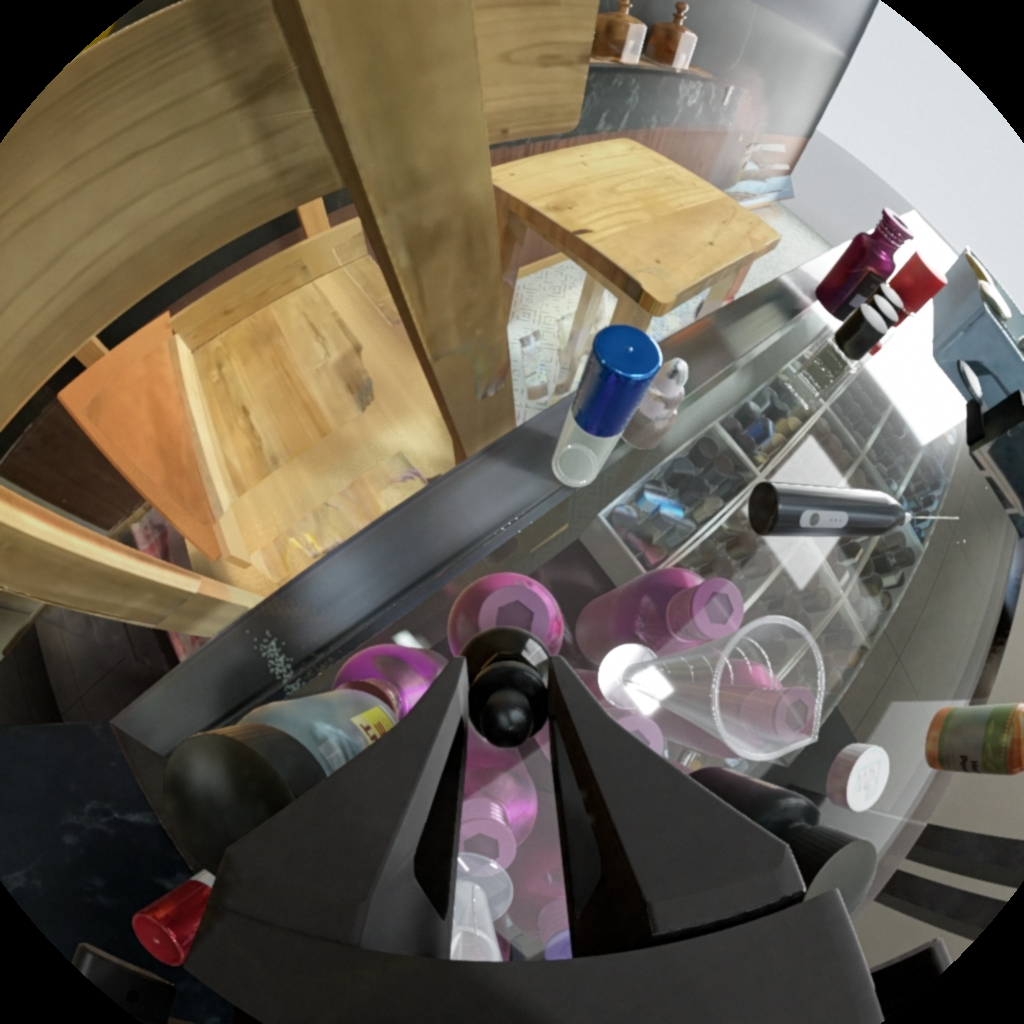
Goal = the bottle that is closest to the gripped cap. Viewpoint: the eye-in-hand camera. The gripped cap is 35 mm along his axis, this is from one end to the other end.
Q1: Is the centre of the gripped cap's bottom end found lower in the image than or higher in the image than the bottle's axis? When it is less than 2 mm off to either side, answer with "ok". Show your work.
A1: Leading end at (508, 697), bottle at (509, 680)
Gap along the axis ≈ 1.5 mm
Pushed straight on, it lands at (508, 697)
Its miss has a component of 16.6 px down in the image
Scale that way ≈ 3.37 px/mm
Offset = 16.6 / 3.37 = 4.9 mm
Answer: lower

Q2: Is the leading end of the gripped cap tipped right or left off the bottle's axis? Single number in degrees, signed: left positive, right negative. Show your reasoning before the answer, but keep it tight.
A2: Leading end at (508, 697)
30 mm back along its center line: (506, 724)
If it were straight, that would be at (516, 711)
The difference has a component of 9.7 px left
At about 4.61 px/mm, that's 9.7 / 4.61 = 2.1 mm
Its rear end leans asin(2.1 / 30) = 4° that way, so its leading end points right
Answer: -4

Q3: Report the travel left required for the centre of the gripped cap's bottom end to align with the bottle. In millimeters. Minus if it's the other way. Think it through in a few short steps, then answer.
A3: Leading end at (508, 697), bottle at (509, 680)
Gap along the axis ≈ 1.5 mm
Pushed straight on, it lands at (508, 697)
Its miss has a component of 1.2 px left
Scale that way ≈ 3.47 px/mm
Offset = 1.2 / 3.47 = 0.3 mm
Answer: -0.3

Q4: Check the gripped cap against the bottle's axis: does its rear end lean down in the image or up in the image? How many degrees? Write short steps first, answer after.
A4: Leading end at (508, 697)
30 mm back along its center line: (506, 724)
If it were straight, that would be at (516, 711)
The difference has a component of 13.3 px down in the image
At about 4.4 px/mm, that's 13.3 / 4.4 = 3.0 mm
Its rear end leans asin(3.0 / 30) = 6° that way, so its leading end points up in the image
Answer: 6° down
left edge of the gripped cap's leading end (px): (469, 696)
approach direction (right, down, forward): [-0.06, 0.32, 0.95]
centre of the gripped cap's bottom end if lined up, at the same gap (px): (509, 680)
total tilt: 7°
